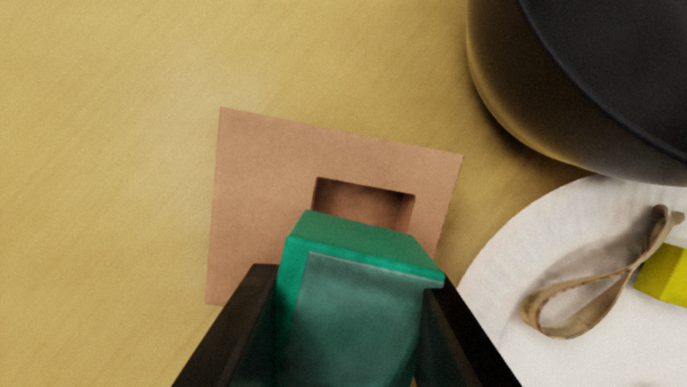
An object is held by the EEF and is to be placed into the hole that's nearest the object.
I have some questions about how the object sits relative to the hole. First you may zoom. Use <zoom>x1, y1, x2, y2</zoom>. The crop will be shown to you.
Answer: <zoom>190, 137, 440, 387</zoom>
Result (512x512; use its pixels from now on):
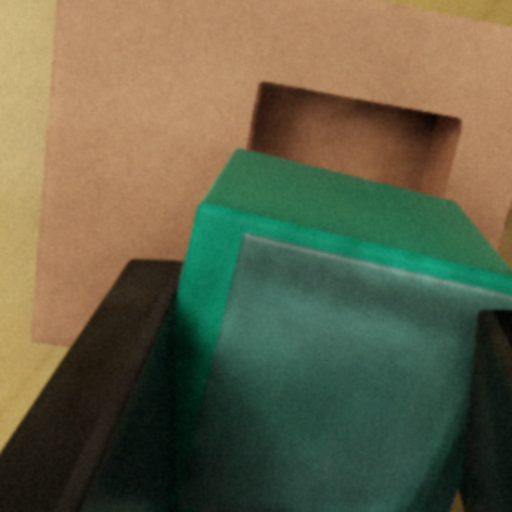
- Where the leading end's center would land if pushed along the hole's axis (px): (315, 228)
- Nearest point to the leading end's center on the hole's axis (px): (349, 248)

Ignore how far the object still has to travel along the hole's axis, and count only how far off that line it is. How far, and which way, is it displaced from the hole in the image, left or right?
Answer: 5.2 mm left

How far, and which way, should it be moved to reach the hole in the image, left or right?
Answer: 5.2 mm right

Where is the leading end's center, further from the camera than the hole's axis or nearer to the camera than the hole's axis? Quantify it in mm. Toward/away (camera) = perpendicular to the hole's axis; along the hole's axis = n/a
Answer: Further, 5.0 mm

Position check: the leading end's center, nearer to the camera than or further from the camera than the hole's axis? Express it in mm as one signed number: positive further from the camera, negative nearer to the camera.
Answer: 5.0

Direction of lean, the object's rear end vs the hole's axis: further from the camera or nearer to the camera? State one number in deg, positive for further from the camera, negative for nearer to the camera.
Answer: -4

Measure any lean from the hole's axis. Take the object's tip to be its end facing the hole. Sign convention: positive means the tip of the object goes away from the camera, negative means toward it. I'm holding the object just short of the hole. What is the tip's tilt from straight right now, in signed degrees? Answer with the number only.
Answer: 4
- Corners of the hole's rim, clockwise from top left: (258, 80), (465, 119), (415, 308), (224, 276)
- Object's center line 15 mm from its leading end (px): (319, 342)

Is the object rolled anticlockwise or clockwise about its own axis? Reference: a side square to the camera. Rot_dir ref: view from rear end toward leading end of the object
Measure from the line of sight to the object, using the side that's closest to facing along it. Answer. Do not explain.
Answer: Clockwise

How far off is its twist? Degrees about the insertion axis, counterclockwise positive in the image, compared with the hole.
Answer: -3
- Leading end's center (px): (318, 282)

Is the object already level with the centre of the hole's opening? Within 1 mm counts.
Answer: No
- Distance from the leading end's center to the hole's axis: 7.2 mm
